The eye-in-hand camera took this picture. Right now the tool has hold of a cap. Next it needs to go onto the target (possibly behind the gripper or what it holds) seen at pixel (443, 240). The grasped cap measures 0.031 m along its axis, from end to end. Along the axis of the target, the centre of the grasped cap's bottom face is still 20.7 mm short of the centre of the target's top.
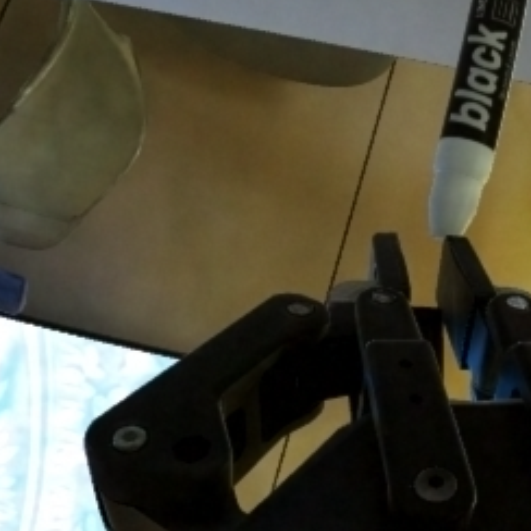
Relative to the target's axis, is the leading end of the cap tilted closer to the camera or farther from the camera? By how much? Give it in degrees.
Closer, 2°

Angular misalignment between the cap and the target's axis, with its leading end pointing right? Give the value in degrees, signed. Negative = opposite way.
-12

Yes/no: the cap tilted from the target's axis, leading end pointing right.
No

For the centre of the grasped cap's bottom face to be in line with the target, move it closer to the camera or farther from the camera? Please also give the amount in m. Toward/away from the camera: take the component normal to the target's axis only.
Unclear from this view: probably between 0.006 m closer and 0.014 m farther. A closer look or another angle would help.

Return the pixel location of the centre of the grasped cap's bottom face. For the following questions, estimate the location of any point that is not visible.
[416, 306]

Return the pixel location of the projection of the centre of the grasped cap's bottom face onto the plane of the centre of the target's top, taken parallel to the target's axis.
[435, 236]
